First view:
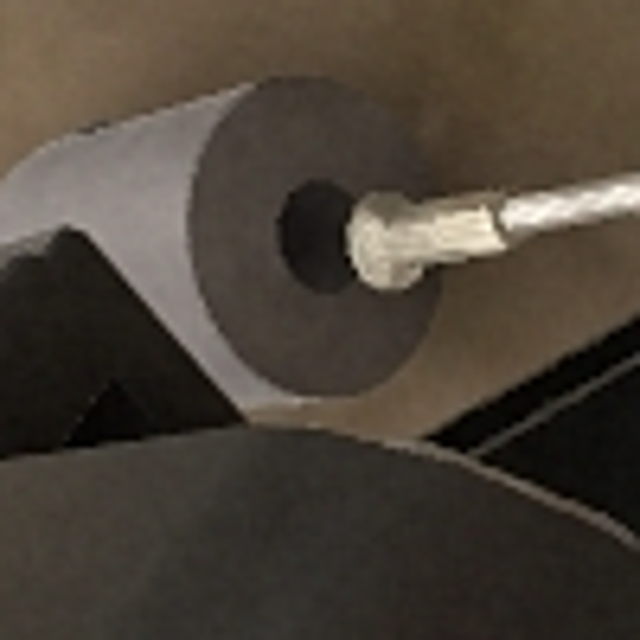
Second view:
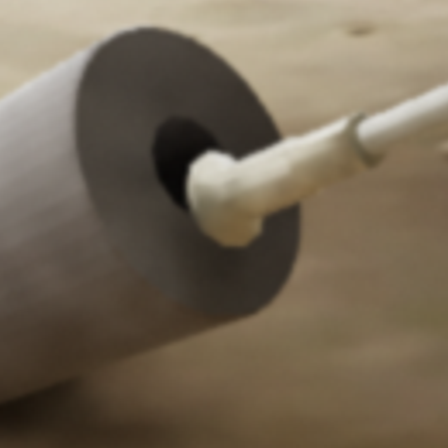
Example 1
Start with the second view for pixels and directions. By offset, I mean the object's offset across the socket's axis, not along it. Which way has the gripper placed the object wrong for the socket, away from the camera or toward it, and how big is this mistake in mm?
Toward the camera, 2 mm.
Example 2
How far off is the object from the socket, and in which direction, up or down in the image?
4 mm down
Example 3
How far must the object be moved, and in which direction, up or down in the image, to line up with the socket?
4 mm up
